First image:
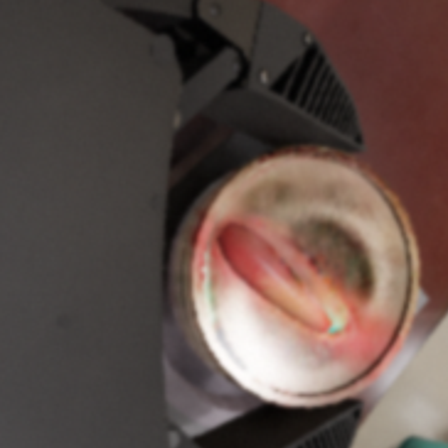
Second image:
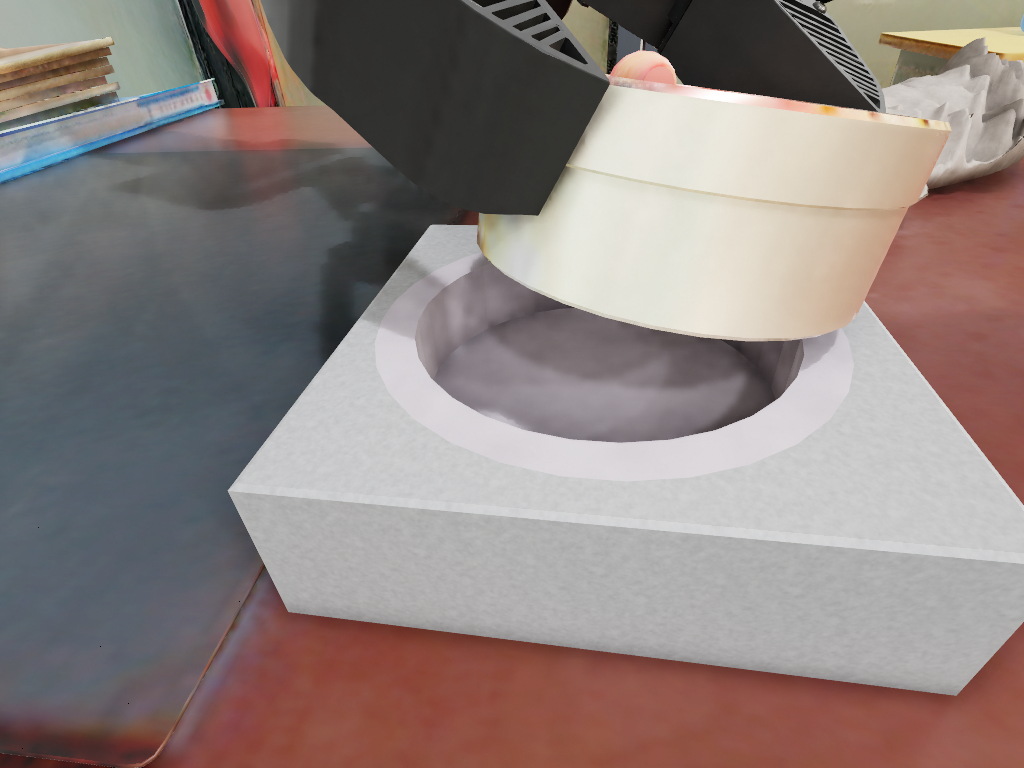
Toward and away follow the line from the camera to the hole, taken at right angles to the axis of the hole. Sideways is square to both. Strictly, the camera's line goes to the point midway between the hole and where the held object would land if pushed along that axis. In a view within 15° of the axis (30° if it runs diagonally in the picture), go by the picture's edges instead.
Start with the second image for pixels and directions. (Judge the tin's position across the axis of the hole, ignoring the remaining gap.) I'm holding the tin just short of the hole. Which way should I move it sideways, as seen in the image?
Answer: Left.
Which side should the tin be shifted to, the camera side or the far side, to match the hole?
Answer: The camera side, 10.2 mm.
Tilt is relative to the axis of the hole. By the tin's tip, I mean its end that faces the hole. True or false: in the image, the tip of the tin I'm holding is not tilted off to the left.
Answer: False
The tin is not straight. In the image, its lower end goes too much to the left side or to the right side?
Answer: left
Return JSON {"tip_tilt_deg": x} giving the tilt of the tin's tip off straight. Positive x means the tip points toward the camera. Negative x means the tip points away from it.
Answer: {"tip_tilt_deg": 7.1}
